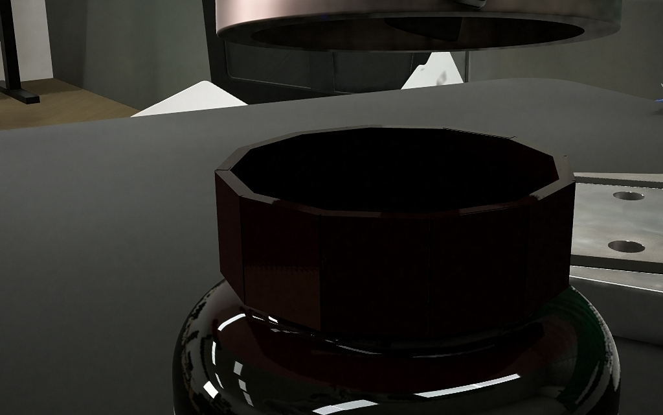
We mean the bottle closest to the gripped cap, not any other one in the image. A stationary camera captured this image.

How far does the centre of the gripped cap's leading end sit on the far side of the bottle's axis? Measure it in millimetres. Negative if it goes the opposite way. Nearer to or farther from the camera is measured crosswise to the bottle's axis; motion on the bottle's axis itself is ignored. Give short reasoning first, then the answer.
Bottom at (414, 36), bottle at (393, 162)
Gap along the axis ≈ 16.0 mm
Pushed straight on, it lands at (413, 149)
Its miss has a component of 13.0 px away from the camera
Scale that way ≈ 1.8 px/mm
Offset = 13.0 / 1.8 = 7.2 mm
Answer: 7.2

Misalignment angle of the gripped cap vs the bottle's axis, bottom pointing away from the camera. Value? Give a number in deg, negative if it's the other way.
-13

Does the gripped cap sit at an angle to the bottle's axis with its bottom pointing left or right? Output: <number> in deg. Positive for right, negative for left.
1

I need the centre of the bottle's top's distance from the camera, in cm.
12.4 cm

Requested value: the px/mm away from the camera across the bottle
1.9
